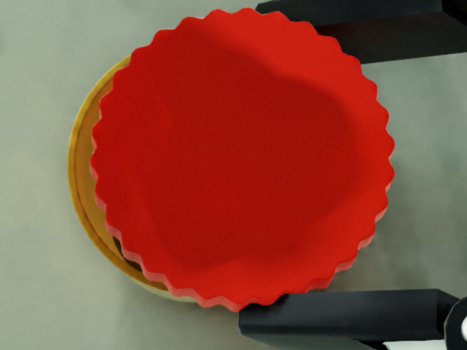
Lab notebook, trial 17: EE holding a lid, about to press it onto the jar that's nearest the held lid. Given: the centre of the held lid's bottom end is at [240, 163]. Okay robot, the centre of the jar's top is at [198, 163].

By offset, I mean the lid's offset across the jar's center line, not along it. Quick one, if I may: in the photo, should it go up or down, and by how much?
Up, 1.6 mm
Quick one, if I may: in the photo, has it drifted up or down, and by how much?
Down, 1.6 mm
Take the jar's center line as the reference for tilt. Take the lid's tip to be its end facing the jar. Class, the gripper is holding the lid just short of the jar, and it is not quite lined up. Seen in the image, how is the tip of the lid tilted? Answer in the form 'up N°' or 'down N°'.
down 3°
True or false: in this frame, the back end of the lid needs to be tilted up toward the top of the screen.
False
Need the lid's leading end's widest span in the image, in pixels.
301 px
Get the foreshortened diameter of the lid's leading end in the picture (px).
290 px
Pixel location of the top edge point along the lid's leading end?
[238, 19]
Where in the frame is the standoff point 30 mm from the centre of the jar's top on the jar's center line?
[202, 128]
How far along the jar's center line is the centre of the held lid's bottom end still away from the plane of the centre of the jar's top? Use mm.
Can't tell exactly from nearly end-on: about 0 to 36 mm. A look from the side would help.
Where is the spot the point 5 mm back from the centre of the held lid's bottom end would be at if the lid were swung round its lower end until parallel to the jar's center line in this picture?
[242, 157]
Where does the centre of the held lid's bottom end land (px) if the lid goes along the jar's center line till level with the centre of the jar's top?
[238, 172]
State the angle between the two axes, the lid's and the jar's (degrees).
3°
